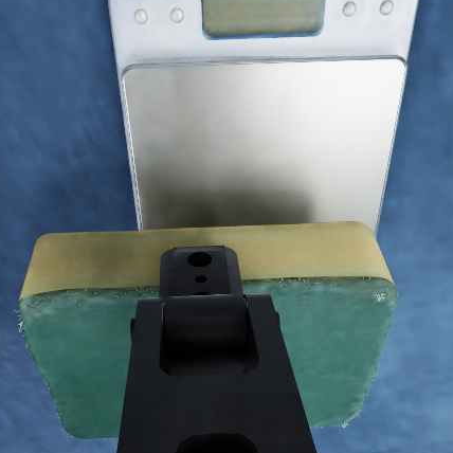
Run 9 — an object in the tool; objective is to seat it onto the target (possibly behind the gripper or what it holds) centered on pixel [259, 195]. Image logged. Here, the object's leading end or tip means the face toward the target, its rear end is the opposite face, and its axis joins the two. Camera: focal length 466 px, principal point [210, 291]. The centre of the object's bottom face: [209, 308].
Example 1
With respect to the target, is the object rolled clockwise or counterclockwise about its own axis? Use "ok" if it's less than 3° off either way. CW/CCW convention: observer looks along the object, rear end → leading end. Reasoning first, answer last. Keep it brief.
Across its leading end, its midline runs from [56, 315] to [358, 301]
Matched to the target, that would run from [57, 317] to [359, 299]
So it's rolled about 1° clockwise
So: ok
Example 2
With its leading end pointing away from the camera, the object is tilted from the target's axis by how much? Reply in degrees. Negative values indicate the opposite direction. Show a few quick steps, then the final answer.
Leading end at [209, 308]
10 mm back along its center line: [210, 327]
If it were straight, that would be at [209, 325]
The difference has a component of 2.3 px farther from the camera
At about 2.28 px/mm, that's 2.3 / 2.28 = 1.0 mm
Its rear end leans asin(1.0 / 10) = 6° that way, so its leading end points closer to the camera
So: -6
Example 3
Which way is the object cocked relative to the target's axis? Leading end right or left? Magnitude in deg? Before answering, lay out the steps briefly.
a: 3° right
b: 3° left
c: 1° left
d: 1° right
Leading end at [209, 308]
10 mm back along its center line: [210, 327]
If it were straight, that would be at [209, 325]
The difference has a component of 1.6 px right
At about 2.9 px/mm, that's 1.6 / 2.9 = 0.6 mm
Its rear end leans asin(0.6 / 10) = 3° that way, so its leading end points left
So: b
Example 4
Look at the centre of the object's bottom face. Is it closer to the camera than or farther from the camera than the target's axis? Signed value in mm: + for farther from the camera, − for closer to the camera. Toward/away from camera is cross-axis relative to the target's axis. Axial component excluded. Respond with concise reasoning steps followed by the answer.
Leading end at [209, 308], target at [259, 195]
Gap along the axis ≈ 39.7 mm
Pushed straight on, it lands at [210, 253]
Its miss has a component of 54.2 px farther from the camera
Scale that way ≈ 2.17 px/mm
Offset = 54.2 / 2.17 = 25.0 mm
So: 25.0
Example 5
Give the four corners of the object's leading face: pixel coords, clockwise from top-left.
[31, 232], [379, 218], [342, 365], [76, 378]
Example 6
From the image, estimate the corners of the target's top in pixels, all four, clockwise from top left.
[116, 64], [412, 54], [367, 293], [148, 298]
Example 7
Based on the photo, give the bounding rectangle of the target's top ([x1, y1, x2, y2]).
[116, 54, 412, 298]
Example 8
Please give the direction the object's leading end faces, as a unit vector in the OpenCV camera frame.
[-0.05, -0.64, 0.77]
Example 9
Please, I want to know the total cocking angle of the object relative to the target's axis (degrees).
7
